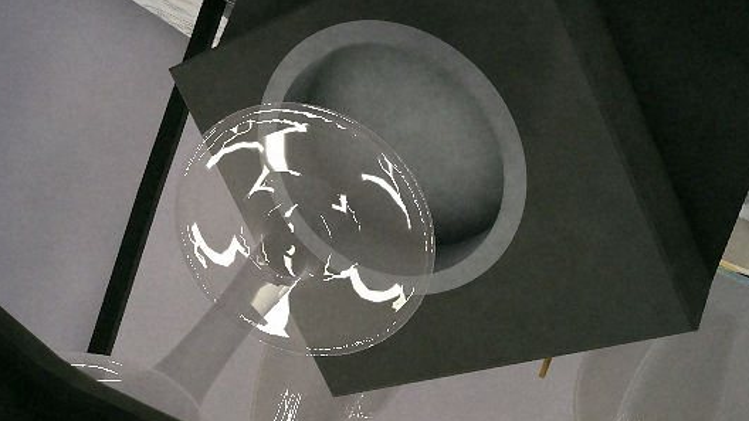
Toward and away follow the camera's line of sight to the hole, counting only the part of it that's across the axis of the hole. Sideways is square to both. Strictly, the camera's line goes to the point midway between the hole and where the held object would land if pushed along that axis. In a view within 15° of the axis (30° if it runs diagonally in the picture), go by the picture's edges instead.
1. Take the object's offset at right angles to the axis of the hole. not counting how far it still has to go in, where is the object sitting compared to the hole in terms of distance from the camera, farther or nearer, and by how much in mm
farther, 5.2 mm
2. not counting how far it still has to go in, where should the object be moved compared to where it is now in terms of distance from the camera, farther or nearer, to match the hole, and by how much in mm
nearer, 5.2 mm
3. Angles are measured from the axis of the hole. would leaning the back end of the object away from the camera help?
yes
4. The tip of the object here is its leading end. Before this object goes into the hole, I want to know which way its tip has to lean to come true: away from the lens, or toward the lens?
Toward the lens
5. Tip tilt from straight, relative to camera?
8° away from the camera.
